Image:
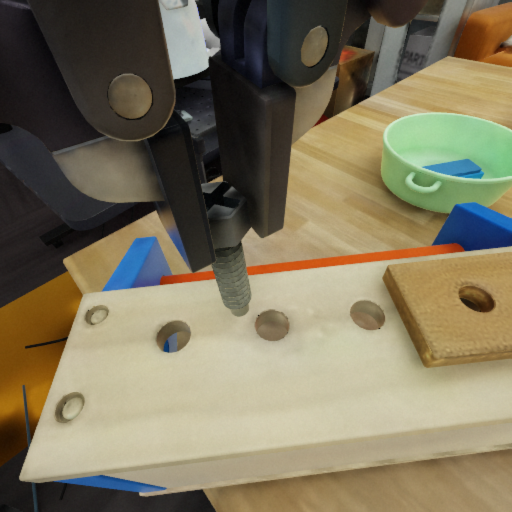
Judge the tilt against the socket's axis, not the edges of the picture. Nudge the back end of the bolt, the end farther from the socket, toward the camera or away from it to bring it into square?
Toward the camera
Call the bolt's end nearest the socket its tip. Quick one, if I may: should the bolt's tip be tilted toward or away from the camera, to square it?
Away
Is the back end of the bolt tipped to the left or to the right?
left
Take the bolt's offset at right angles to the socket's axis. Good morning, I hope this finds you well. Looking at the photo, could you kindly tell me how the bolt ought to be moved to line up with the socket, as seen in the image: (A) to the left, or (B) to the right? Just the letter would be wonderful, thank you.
B
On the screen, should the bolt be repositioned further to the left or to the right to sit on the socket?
It should be repositioned further to the right.
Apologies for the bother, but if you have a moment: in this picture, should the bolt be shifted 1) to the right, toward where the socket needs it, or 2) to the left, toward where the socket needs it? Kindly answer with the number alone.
1
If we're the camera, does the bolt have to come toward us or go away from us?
toward us
